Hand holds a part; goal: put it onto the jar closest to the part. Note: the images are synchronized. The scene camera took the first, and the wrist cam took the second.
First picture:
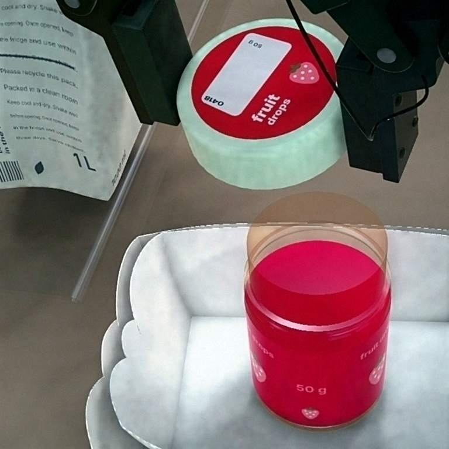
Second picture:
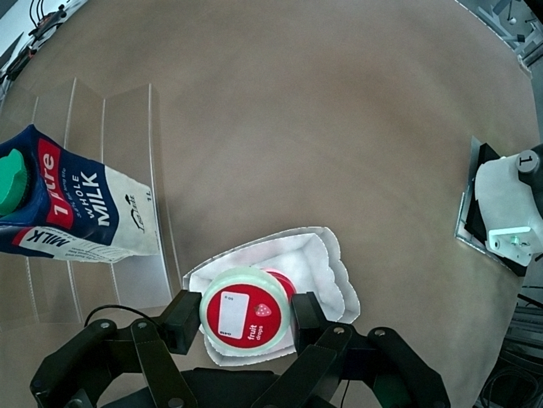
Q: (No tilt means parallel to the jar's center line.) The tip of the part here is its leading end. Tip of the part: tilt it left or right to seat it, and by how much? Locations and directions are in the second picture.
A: Left by 2°
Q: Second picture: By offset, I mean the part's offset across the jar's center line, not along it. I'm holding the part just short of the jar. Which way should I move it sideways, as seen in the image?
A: Right.
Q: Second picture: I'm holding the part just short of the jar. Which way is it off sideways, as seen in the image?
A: Left.
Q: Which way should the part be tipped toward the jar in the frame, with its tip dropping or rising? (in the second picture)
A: dropping
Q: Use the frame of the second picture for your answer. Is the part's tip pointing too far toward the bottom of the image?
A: No
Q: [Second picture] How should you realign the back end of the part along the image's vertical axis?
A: Tilt it up
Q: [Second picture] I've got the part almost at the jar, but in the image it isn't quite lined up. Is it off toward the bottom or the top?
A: top
